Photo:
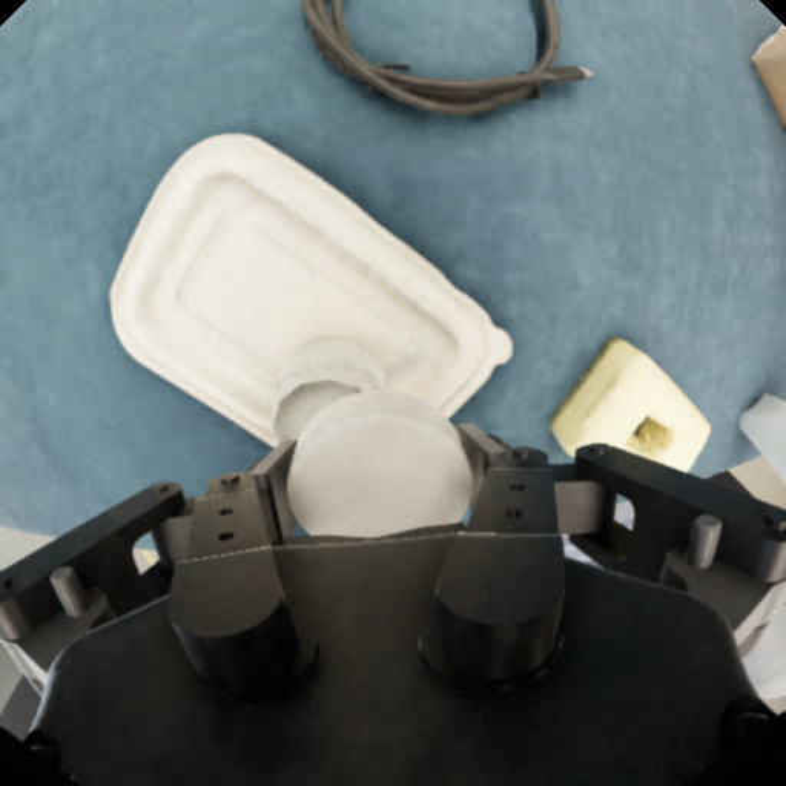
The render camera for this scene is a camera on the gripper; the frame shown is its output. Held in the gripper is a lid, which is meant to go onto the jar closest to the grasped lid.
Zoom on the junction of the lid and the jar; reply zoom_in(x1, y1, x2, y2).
zoom_in(180, 250, 520, 590)
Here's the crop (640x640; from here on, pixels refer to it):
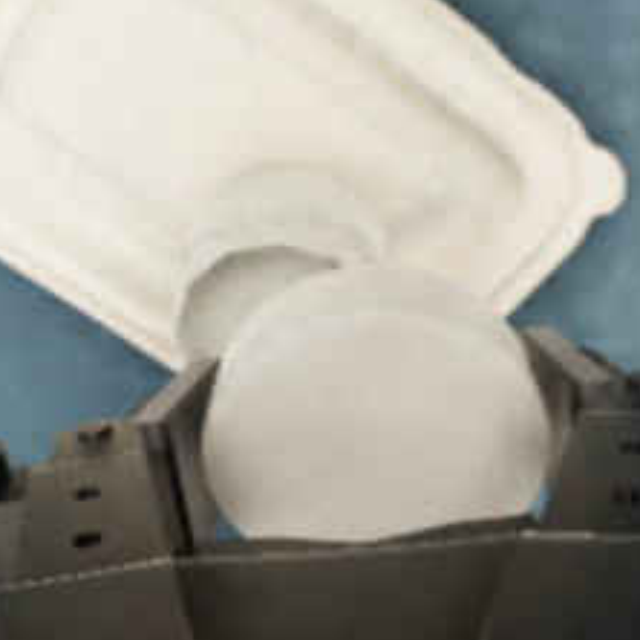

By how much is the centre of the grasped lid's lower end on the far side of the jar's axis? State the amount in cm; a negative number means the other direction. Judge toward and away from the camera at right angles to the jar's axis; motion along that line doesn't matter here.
-0.81

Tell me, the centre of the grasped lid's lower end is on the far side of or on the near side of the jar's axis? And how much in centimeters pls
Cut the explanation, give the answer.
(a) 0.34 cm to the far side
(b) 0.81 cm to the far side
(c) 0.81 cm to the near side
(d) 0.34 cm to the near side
c

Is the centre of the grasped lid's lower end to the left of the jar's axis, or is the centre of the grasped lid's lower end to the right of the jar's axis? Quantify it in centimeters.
Right, 1.87 cm

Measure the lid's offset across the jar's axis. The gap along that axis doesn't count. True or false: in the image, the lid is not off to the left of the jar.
True

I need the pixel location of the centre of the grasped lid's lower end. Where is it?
(374, 408)

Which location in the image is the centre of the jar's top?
(277, 339)

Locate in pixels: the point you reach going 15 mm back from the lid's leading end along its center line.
(377, 466)

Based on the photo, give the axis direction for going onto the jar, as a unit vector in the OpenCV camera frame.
[-0.08, -0.46, 0.88]

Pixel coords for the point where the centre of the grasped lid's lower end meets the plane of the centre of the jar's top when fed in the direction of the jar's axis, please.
(366, 309)

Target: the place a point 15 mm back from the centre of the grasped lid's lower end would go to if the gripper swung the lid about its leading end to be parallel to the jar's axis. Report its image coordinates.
(379, 469)

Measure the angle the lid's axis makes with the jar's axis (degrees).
3 deg
